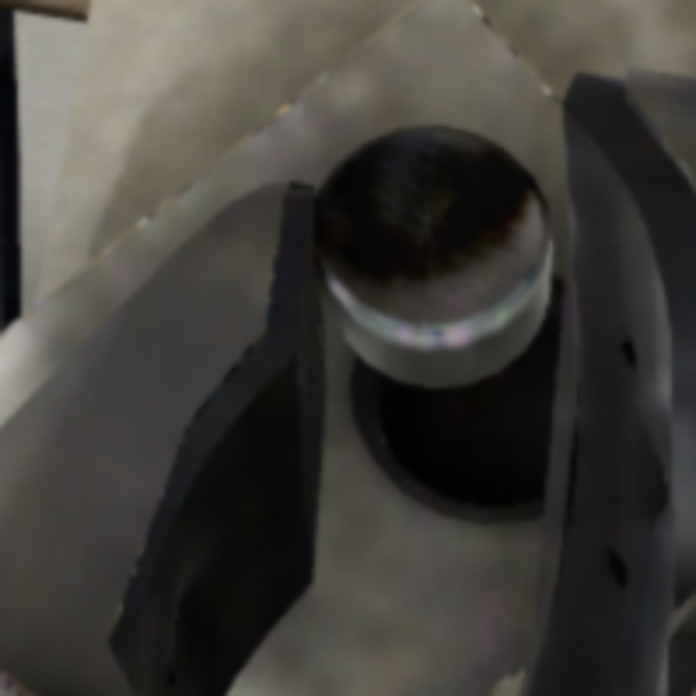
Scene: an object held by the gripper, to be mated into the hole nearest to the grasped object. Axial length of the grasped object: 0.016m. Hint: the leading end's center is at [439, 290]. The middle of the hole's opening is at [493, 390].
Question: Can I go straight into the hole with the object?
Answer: No. Swing the object's tail end 3 deg down in the image, pivoting on its leading end. Move the object 3.3 mm right and 4.6 mm down in the image. Then push it straight in.
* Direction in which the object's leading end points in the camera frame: [-0.03, 0.28, 0.96]

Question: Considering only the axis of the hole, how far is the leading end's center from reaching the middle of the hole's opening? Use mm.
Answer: Unclear when looking along the axis: roughly 5 to 22 mm. A side view would settle it.
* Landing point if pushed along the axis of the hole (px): [449, 329]
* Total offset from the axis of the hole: 5.7 mm
